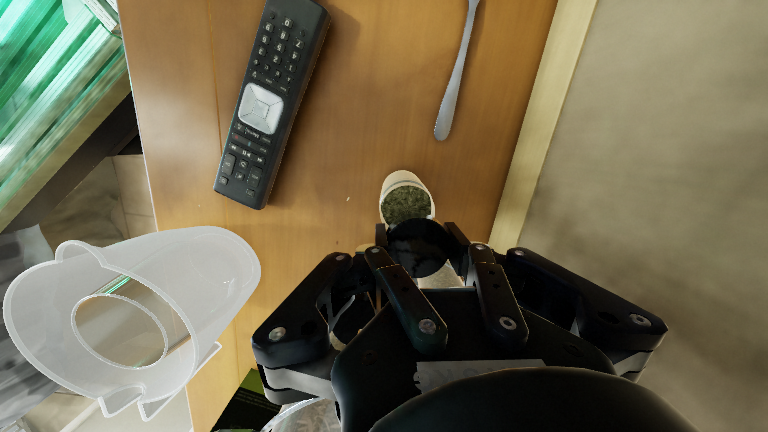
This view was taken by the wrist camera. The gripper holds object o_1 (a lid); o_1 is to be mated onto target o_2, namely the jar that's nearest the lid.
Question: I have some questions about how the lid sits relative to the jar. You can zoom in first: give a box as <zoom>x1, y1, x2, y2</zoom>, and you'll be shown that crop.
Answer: <zoom>340, 150, 520, 330</zoom>
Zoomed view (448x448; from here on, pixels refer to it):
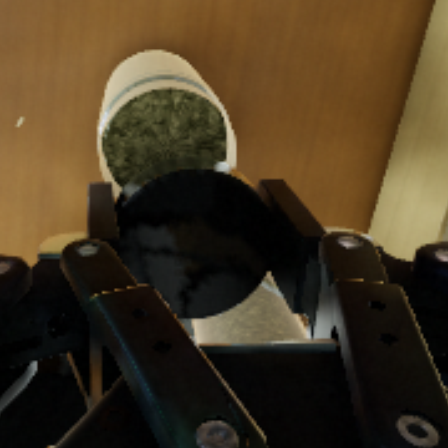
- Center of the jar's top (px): (165, 148)
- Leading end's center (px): (186, 229)
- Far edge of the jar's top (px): (179, 205)
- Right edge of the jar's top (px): (227, 133)
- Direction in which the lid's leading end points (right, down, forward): [-0.02, -0.30, 0.95]
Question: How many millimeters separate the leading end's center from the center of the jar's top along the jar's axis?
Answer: Unclear from this far: roughly 9 to 27 mm. A closer look would settle it.
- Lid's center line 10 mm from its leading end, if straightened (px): (190, 244)
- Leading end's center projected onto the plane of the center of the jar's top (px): (182, 213)
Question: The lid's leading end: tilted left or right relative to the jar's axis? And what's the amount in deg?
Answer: Left, 3 degrees
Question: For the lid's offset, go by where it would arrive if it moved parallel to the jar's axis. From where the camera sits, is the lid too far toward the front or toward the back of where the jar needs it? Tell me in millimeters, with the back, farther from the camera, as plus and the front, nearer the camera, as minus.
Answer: +21.6 mm
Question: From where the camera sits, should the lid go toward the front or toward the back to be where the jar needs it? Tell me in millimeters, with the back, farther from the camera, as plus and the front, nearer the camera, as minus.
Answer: -21.6 mm
